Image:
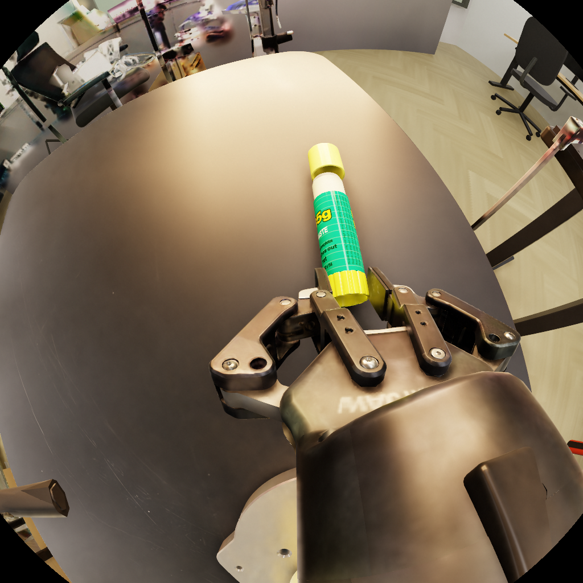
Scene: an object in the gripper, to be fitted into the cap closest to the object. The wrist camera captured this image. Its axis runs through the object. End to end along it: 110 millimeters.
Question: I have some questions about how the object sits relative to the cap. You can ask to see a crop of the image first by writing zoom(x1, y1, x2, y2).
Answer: zoom(250, 100, 420, 270)
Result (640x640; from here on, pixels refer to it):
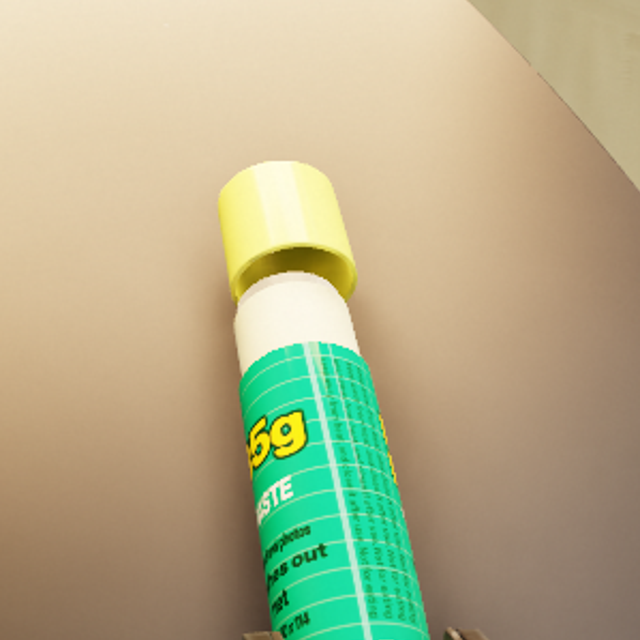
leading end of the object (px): (288, 307)
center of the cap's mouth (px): (294, 286)
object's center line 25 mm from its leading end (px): (305, 387)
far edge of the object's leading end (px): (295, 340)
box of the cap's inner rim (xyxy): [237, 247, 352, 321]
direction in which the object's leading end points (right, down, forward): [-0.07, -0.94, 0.34]
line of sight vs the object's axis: 47°
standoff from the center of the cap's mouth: 3.8 mm
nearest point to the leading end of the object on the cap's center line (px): (297, 298)
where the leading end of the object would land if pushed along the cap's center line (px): (286, 295)

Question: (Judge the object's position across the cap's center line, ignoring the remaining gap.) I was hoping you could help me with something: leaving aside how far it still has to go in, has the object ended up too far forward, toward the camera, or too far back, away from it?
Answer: back

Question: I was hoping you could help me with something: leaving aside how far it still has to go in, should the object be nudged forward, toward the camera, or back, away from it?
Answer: forward

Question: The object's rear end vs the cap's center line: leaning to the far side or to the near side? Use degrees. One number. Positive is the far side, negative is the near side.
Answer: -4

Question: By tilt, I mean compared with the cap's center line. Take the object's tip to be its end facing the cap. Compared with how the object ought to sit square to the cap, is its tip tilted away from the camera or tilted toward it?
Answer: Away from the camera
